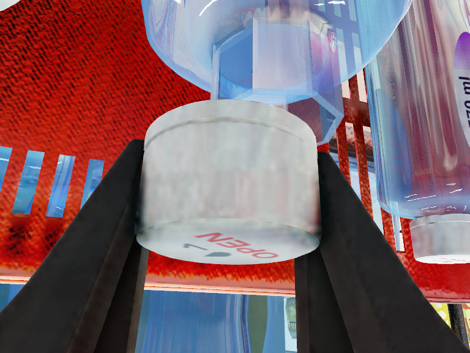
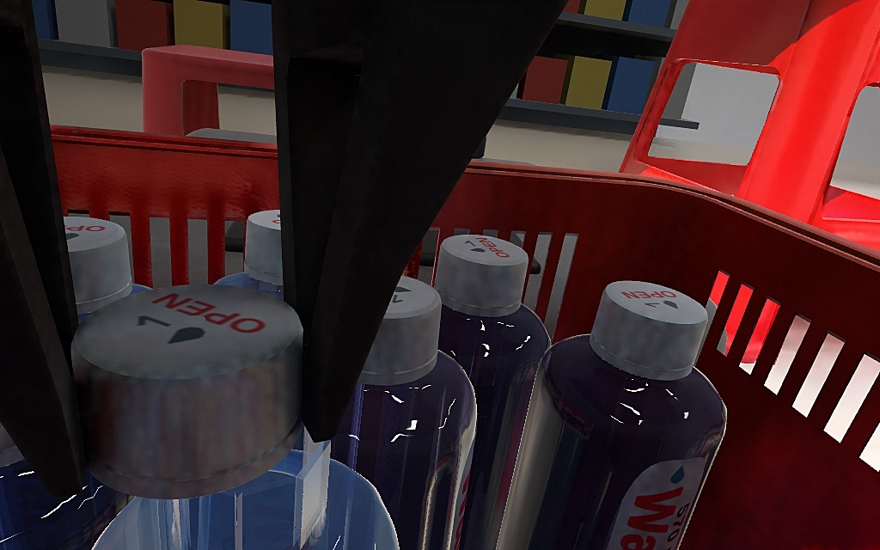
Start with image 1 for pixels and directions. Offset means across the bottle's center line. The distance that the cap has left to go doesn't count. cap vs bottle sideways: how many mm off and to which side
8.3 mm, left
